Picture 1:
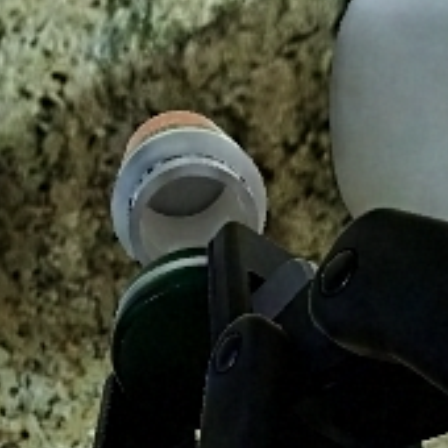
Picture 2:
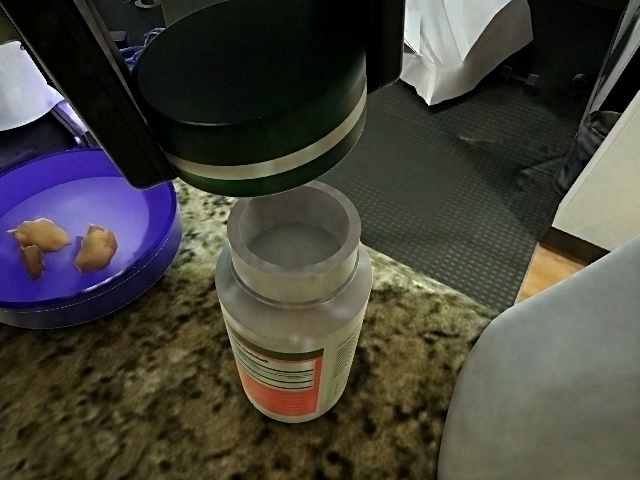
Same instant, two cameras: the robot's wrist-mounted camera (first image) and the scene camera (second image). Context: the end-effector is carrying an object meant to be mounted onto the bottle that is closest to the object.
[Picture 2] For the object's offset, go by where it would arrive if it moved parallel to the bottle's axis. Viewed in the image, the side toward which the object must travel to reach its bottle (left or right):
Right
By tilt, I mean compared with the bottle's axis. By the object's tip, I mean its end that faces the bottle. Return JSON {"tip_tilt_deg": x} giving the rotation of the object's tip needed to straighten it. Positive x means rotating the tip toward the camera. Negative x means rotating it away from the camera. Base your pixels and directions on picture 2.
{"tip_tilt_deg": 6}
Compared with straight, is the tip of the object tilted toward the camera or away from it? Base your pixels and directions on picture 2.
The tip is tilted 6° away from the camera.
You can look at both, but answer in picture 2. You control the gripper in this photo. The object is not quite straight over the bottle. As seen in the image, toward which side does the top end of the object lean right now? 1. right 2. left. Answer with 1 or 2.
2
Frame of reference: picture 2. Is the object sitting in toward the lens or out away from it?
in
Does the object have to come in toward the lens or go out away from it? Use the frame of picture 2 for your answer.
out
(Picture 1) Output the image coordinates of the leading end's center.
(205, 322)
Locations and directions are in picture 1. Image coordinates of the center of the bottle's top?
(194, 228)
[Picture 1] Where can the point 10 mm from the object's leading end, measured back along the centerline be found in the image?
(205, 351)
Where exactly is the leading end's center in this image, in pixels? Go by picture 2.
(263, 118)
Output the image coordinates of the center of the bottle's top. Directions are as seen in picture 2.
(294, 222)
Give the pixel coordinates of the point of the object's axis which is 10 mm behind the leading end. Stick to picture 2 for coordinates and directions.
(249, 72)
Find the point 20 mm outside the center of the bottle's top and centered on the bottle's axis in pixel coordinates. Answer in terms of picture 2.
(294, 166)
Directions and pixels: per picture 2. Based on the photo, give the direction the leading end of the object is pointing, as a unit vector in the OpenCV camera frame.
[0.12, 0.55, 0.83]
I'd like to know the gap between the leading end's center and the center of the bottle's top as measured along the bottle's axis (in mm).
39.0 mm
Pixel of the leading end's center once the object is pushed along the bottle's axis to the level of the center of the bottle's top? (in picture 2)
(272, 246)
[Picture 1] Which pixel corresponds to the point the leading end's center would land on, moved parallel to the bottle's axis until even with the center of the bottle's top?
(193, 263)
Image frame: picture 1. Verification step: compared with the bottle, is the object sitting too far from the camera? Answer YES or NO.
YES
